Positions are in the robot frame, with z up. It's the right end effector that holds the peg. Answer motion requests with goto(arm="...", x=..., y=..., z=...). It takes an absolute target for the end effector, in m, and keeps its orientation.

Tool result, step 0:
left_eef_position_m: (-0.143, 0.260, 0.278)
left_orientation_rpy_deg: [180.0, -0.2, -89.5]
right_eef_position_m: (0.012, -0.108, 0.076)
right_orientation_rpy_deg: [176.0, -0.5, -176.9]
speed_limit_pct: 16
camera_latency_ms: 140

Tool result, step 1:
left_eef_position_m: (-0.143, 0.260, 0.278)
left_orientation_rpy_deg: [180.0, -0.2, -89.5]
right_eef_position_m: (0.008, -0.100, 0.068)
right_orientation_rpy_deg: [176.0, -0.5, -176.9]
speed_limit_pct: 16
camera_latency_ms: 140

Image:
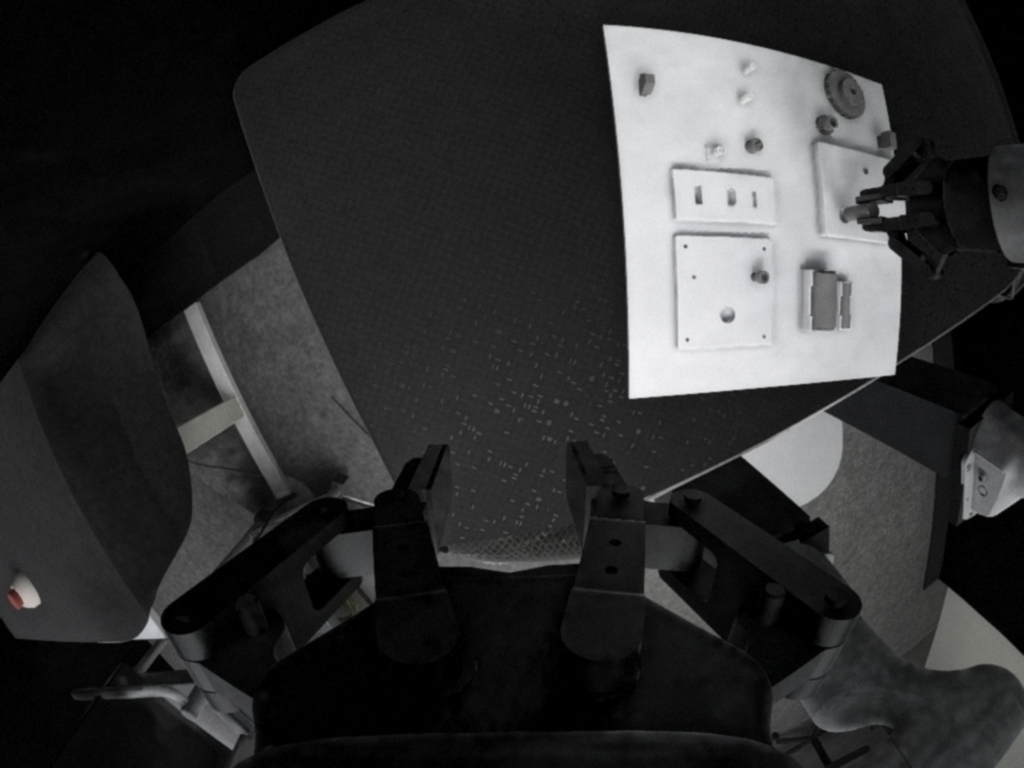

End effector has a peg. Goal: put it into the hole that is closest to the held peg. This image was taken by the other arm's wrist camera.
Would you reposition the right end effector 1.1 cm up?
goto(arm="right", x=0.008, y=-0.100, z=0.079)
